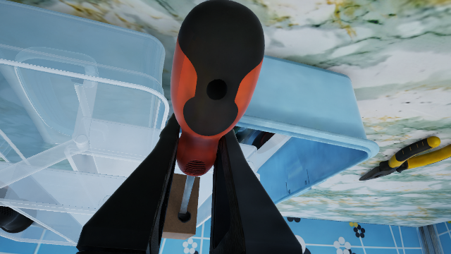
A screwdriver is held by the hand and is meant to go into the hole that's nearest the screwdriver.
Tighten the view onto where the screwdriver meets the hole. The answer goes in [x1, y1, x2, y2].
[120, 154, 220, 254]
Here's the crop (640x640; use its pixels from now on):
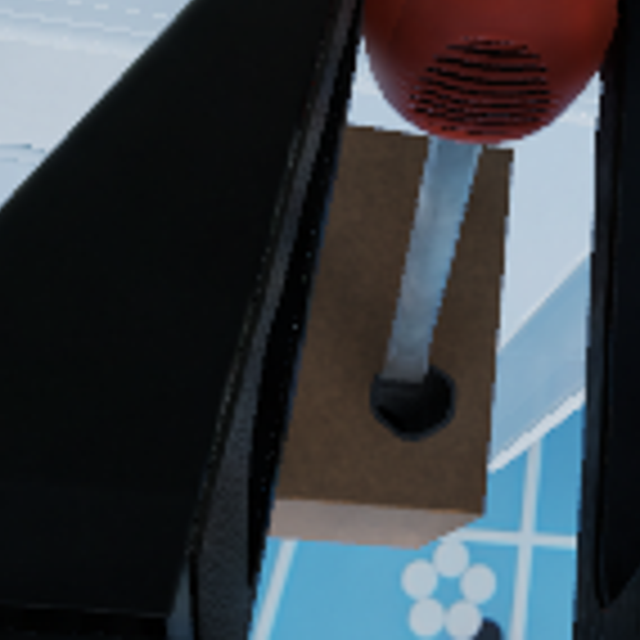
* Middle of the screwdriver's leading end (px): (399, 386)
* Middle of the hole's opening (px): (413, 397)
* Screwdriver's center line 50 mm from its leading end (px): (428, 253)
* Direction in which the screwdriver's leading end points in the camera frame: [-0.19, 0.55, 0.81]
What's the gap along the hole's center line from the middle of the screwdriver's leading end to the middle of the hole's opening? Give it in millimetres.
Unclear when looking along the axis: about 0 to 25 mm. A side view would help.
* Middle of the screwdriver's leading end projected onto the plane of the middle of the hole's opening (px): (395, 390)
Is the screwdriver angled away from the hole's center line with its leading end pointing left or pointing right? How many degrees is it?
Right, 8.0°
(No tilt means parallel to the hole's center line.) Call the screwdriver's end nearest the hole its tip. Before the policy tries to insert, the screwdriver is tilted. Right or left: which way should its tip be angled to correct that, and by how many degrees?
Left, 8.0 degrees
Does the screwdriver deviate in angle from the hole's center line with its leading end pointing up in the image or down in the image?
Down
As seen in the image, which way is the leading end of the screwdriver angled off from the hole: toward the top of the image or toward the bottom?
bottom
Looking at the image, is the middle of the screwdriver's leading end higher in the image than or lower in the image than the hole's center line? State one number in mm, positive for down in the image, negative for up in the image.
-0.8
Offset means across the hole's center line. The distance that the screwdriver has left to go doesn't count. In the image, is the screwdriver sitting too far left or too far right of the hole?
Left
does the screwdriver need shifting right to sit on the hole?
yes
